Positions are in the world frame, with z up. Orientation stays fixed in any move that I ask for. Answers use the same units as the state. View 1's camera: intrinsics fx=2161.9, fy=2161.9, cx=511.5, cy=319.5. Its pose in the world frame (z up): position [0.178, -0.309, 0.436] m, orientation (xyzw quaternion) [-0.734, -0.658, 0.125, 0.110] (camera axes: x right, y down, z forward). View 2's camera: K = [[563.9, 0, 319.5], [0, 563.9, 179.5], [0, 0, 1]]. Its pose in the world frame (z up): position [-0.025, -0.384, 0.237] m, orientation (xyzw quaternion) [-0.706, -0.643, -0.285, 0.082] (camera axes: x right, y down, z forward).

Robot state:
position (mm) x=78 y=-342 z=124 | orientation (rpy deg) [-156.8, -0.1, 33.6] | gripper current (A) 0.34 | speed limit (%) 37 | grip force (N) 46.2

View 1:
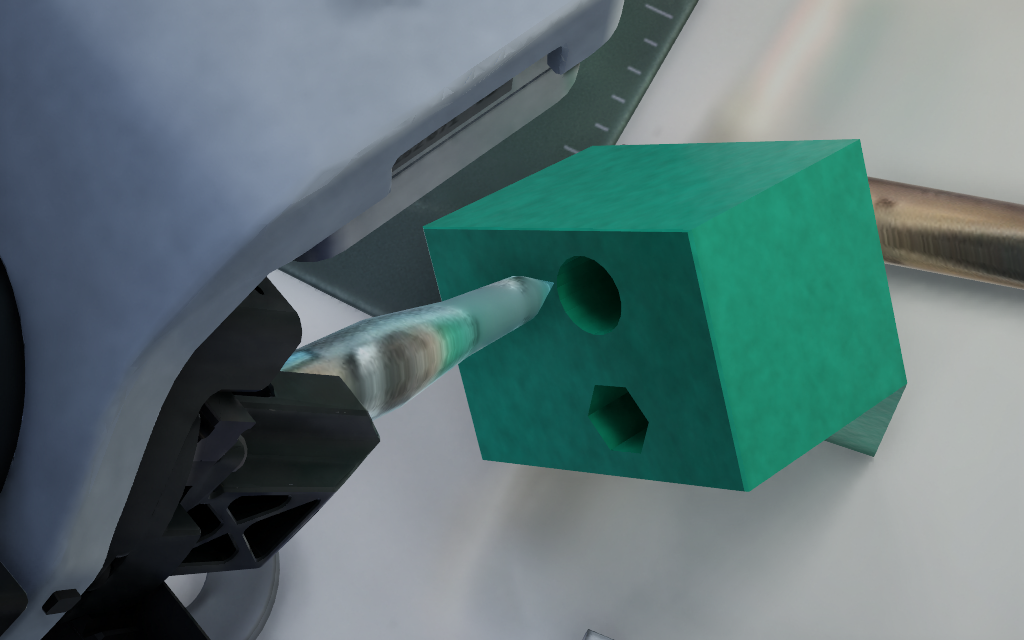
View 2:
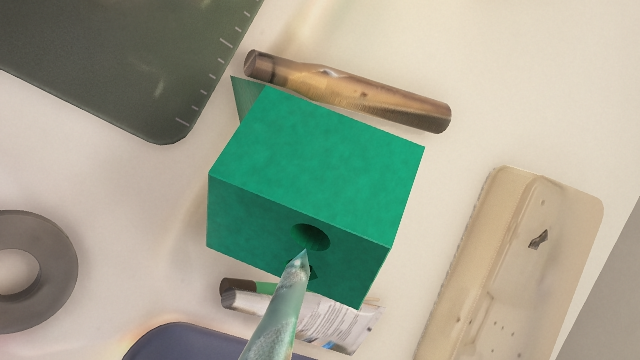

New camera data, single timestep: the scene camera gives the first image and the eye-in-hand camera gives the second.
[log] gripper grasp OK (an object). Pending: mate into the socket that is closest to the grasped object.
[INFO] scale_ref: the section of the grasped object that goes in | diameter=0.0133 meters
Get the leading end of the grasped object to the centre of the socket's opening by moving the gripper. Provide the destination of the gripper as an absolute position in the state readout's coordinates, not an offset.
x=78 y=-336 z=116
